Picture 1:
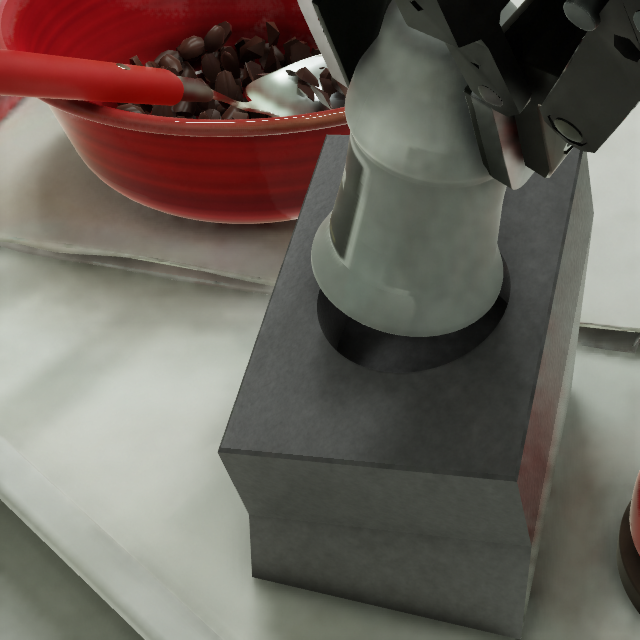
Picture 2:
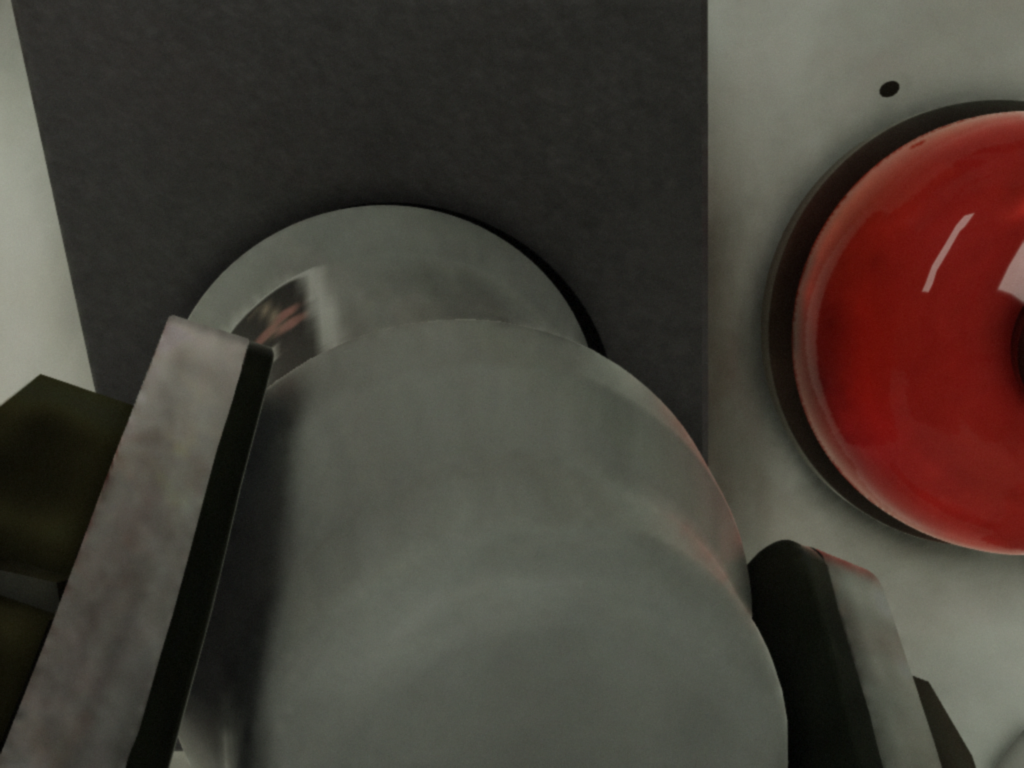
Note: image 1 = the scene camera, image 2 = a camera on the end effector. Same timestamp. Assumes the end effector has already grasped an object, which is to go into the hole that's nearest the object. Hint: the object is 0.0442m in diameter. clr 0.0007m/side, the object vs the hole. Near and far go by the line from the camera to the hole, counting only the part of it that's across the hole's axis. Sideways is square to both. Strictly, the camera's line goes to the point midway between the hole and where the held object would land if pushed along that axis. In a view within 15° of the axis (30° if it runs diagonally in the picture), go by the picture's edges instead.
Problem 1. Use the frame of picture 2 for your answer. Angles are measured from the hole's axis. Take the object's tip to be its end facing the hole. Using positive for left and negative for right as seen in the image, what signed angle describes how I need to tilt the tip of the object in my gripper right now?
-12°
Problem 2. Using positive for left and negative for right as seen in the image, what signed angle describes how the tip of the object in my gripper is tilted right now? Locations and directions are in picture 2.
12°
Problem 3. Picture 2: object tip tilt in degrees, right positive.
-12
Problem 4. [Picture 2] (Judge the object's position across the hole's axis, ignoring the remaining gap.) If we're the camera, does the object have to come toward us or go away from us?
away from us
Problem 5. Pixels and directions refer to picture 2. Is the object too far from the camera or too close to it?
Too close to the camera, by 1.4 mm.
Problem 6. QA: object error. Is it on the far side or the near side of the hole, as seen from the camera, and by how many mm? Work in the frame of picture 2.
Near side, 1.4 mm
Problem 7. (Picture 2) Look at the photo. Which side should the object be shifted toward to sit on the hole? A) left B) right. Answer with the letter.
B
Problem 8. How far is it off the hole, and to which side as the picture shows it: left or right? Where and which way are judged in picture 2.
1.4 mm to the left
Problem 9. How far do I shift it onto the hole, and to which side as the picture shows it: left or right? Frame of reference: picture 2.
1.4 mm to the right
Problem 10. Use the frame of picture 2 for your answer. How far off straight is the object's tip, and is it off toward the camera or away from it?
15°, away from the camera
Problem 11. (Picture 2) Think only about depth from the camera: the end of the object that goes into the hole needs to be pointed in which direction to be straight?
Toward the camera
